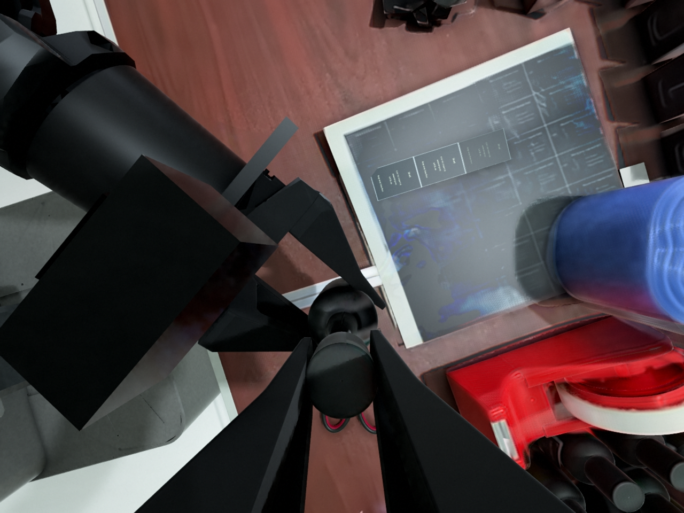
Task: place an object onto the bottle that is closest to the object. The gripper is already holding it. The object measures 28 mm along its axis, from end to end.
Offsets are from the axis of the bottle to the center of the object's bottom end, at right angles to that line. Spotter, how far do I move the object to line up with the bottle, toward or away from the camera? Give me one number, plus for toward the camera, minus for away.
+4.4 mm

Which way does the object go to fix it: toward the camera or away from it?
Toward the camera, 4.4 mm.

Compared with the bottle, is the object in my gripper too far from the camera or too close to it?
It's too far from the camera.

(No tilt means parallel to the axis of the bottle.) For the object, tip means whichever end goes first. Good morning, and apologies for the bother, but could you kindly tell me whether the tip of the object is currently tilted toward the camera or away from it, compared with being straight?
Away

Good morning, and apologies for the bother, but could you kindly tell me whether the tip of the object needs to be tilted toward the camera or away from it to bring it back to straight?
Toward

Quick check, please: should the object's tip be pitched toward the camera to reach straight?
Yes

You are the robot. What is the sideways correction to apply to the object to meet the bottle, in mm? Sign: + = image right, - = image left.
-2.1 mm

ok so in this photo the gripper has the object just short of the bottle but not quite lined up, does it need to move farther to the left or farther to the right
farther to the left

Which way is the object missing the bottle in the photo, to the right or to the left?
It's missing it to the right.
